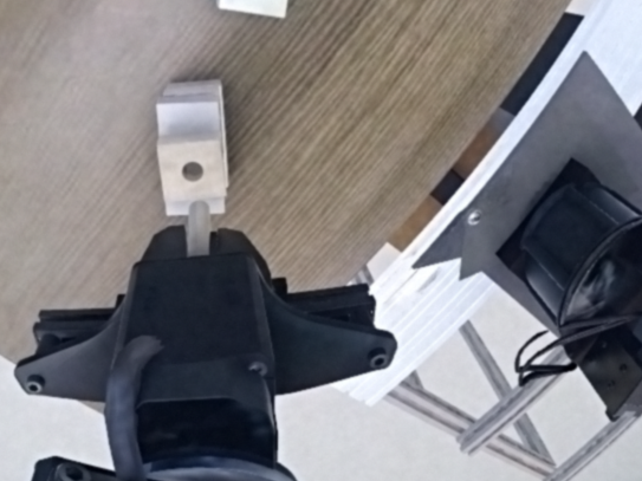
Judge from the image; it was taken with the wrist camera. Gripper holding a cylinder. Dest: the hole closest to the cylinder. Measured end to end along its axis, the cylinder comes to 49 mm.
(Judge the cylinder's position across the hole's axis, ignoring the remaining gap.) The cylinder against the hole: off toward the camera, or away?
away

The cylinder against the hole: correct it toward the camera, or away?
toward the camera

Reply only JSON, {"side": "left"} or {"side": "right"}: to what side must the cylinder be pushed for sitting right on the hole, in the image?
{"side": "left"}

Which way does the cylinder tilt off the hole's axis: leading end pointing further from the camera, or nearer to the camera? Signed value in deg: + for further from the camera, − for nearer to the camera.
-7

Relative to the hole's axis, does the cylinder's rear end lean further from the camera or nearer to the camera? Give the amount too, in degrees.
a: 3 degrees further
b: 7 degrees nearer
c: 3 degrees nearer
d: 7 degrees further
d
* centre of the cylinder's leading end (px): (199, 209)
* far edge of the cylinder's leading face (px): (198, 218)
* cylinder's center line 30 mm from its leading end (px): (200, 253)
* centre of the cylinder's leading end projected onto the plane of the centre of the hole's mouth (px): (199, 179)
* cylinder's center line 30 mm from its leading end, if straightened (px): (198, 245)
